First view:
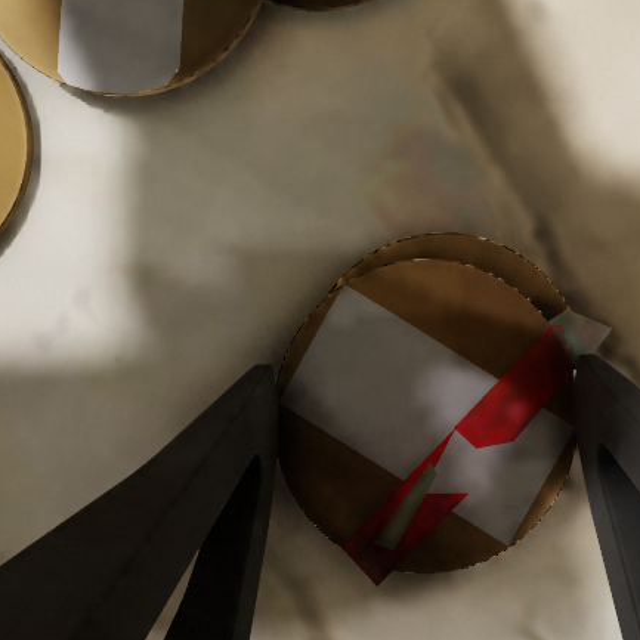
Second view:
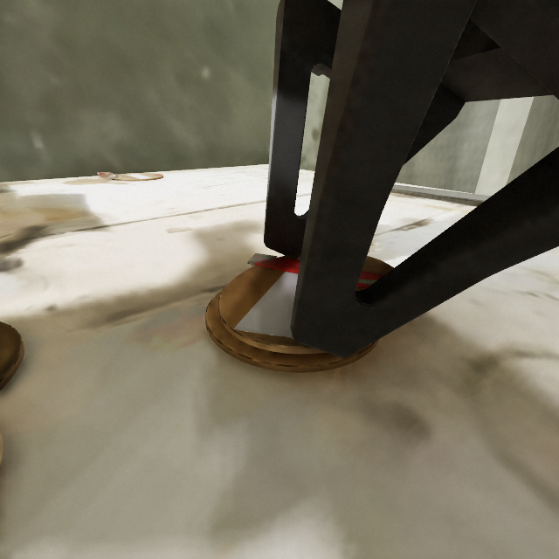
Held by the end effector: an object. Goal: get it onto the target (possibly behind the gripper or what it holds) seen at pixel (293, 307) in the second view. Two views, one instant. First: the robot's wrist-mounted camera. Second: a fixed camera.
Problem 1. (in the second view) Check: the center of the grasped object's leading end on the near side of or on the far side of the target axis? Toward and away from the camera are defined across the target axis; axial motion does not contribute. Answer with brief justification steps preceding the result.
The second view: leading end at (310, 292), target at (293, 307)
The first view: leading end at (426, 410), target at (444, 374)
Let g be the gap along the axis, d the offset away from the second view's camera, and s the offset to the right in the second view
s ≈ 5.1 mm
In the second view it looks 4.8 mm out along the axis: 0.86 g + 0.51 d - 0.01 s = 4.8
In the first view it looks -4.8 mm across the axis (right is positive): 0.9 d - 0.43 s = -4.8
Solving: g = 7.4 mm, d = -2.9 mm
Answer: Near side
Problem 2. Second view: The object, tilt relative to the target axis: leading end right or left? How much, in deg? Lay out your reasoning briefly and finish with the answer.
Leading end at (310, 292)
10 mm back along its center line: (307, 262)
If it were straight, that would be at (312, 262)
The difference has a component of 5.1 px left
At about 3.46 px/mm, that's 5.1 / 3.46 = 1.5 mm
Its tail end leans asin(1.5 / 10) = 9° that way, so its leading end points right
Answer: Right, 9 degrees
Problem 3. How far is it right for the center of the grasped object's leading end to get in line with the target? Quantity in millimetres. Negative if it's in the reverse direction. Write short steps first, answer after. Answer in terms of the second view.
Leading end at (310, 292), target at (293, 307)
Gap along the axis ≈ 7.3 mm
Pushed straight on, it lands at (309, 313)
Its miss has a component of 16.2 px right
Scale that way ≈ 3.15 px/mm
Offset = 16.2 / 3.15 = 5.1 mm
Answer: -5.1
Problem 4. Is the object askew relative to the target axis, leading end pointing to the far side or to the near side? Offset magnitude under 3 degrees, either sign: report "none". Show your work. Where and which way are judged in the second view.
If it were straight, the object would be seen about 62° from end-on
It's seen about 60° from end-on
Its tail end leans 62 - 60 = 2° to the near side, so its leading end points to the far side
Answer: none
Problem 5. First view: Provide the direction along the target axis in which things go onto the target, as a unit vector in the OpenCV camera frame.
[-0.04, -0.05, 1.00]
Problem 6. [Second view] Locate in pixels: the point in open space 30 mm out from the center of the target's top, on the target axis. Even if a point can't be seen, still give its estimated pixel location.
(297, 215)
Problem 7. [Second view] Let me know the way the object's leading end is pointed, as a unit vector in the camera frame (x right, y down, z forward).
[0.13, 0.88, 0.45]
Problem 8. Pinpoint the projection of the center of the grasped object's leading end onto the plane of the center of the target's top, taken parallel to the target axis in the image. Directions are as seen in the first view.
(425, 396)
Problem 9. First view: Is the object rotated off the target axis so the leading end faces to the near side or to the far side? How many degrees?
Far side, 9 degrees
